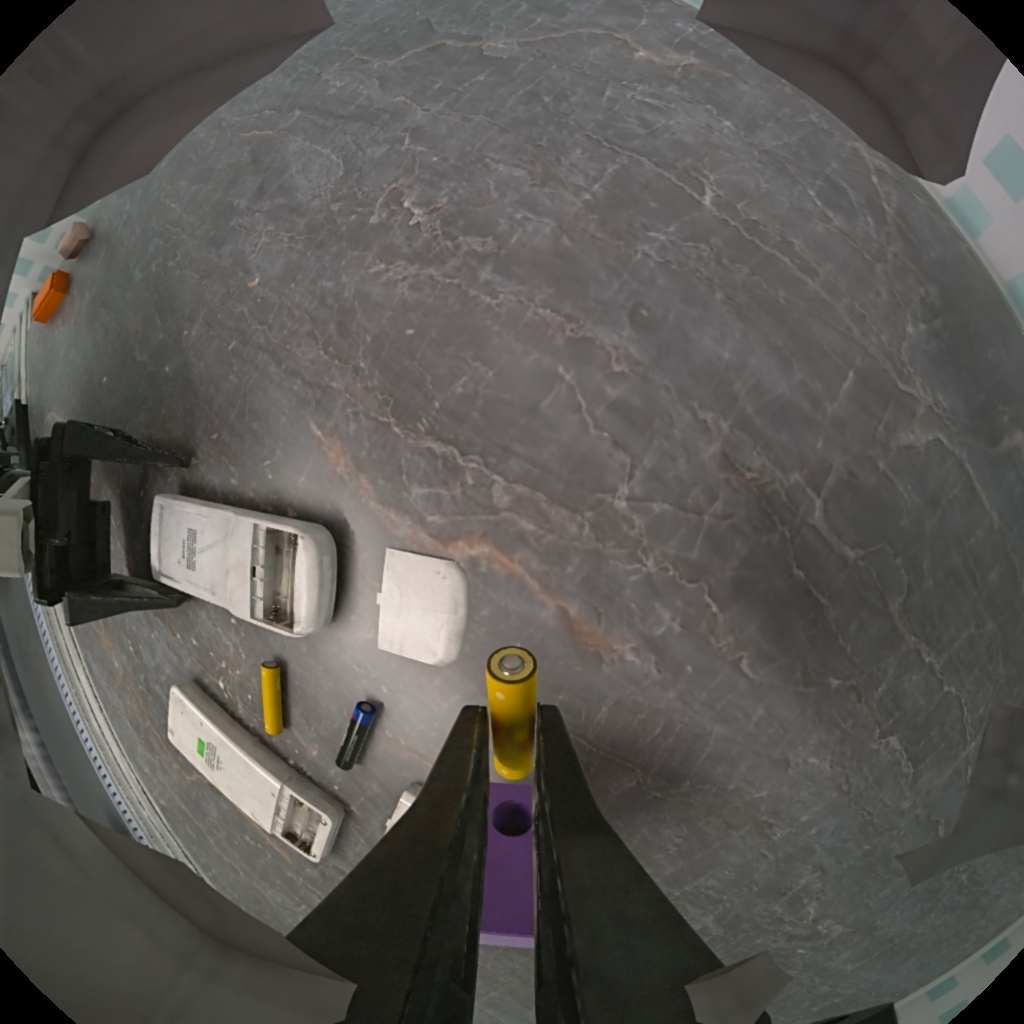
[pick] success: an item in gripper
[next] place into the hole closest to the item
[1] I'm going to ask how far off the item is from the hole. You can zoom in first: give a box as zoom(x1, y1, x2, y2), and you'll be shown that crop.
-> zoom(390, 640, 650, 900)
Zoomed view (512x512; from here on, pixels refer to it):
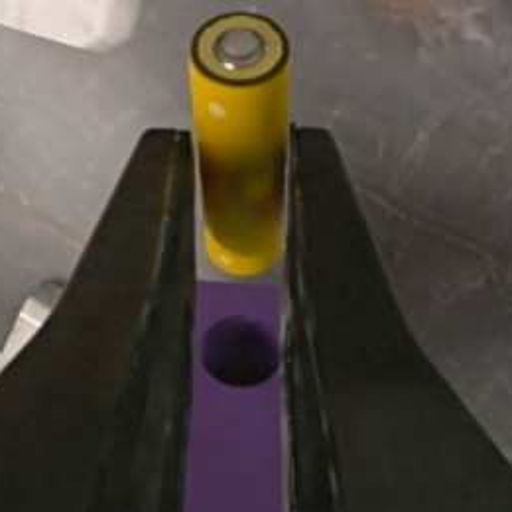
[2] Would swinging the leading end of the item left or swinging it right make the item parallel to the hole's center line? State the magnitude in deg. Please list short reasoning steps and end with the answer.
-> Leading end at (244, 247)
30 mm back along its center line: (241, 120)
If it were straight, that would be at (247, 116)
The difference has a component of 6.0 px left
At about 9.24 px/mm, that's 6.0 / 9.24 = 0.6 mm
Its back end leans asin(0.6 / 30) = 1° that way, so its leading end points right
Answer: left, 1°
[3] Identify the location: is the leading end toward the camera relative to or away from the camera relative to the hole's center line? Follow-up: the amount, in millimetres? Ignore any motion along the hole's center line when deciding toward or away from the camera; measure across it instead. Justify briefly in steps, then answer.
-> Leading end at (244, 247), hole at (241, 350)
Gap along the axis ≈ 50.0 mm
Pushed straight in, it lands at (241, 375)
Its miss has a component of 25.4 px toward the camera
Scale that way ≈ 4.89 px/mm
Offset = 25.4 / 4.89 = 5.2 mm
Answer: toward, 5.2 mm
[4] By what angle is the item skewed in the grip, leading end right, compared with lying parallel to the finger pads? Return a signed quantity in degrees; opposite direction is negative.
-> 0
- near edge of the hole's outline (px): (240, 387)
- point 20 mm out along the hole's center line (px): (242, 305)
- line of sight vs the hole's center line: 22°
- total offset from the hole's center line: 5.2 mm
